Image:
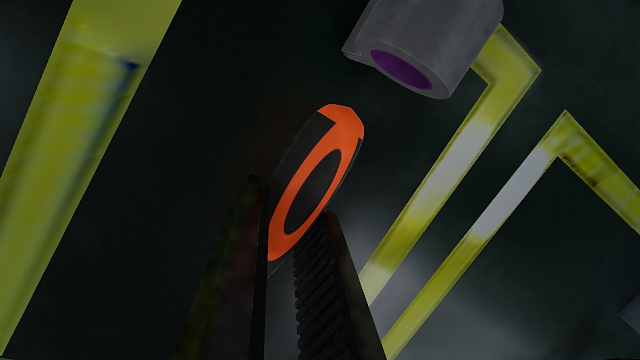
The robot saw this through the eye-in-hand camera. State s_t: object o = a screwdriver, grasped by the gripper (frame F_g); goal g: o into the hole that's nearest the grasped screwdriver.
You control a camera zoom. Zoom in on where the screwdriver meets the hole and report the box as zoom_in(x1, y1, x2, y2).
zoom_in(160, 0, 490, 330)
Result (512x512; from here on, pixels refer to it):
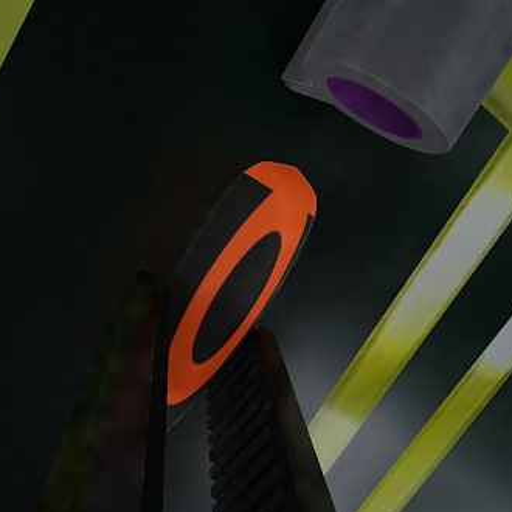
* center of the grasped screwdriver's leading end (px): (296, 167)
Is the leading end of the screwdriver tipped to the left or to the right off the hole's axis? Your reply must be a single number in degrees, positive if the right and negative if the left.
0
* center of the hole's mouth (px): (373, 109)
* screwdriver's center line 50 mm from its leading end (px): (181, 352)
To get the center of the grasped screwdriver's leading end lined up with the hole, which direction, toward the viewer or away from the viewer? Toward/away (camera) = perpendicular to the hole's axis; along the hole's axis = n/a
away
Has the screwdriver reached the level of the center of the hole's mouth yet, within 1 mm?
no
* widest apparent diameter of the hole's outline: 99 px
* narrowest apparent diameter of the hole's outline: 27 px
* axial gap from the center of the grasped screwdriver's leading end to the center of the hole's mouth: 20.8 mm
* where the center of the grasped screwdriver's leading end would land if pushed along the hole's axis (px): (349, 79)
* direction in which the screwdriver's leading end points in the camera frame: [0.52, -0.83, -0.17]
